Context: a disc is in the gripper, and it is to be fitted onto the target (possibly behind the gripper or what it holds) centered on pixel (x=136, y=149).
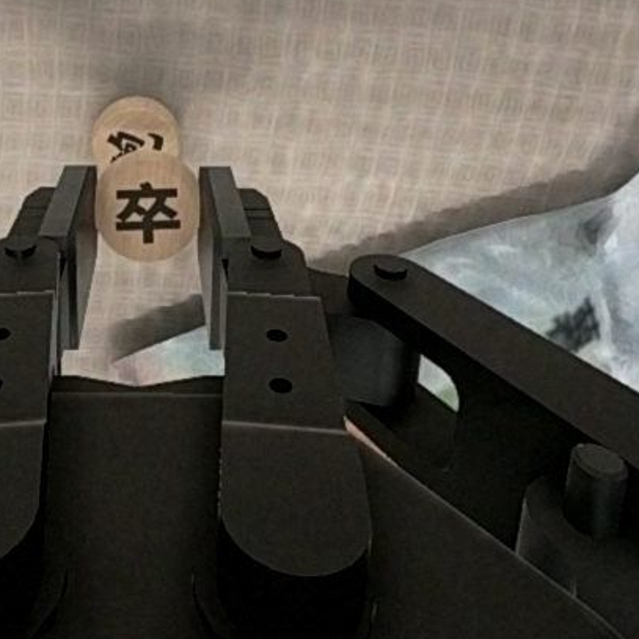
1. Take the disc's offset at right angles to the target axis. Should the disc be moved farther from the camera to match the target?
Yes
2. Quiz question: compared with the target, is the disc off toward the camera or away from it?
Toward it
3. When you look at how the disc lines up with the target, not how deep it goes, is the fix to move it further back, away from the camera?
Yes
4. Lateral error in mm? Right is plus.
3.3 mm
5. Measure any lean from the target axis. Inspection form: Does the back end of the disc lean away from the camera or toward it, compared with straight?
The back end leans 11.1° toward the camera.
